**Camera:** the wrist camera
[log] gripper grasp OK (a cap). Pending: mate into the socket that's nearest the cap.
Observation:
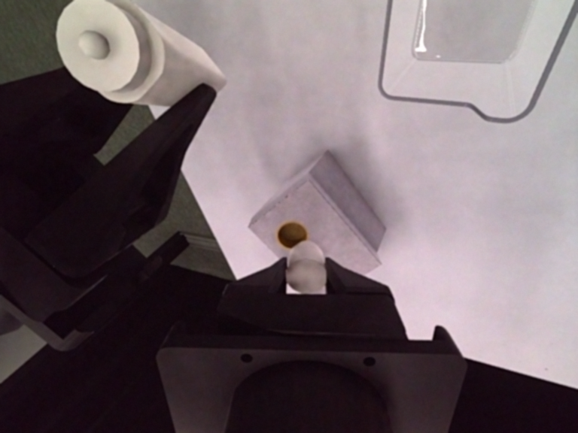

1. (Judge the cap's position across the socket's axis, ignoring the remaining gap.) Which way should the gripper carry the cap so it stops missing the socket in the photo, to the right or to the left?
It should carry it to the left.
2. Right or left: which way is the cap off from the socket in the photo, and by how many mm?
Right, 11.4 mm
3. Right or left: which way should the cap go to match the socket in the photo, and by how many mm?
Left, 11.4 mm
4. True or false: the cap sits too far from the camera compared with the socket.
False
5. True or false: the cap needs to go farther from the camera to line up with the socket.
True
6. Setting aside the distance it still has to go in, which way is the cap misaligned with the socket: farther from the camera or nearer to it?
Nearer
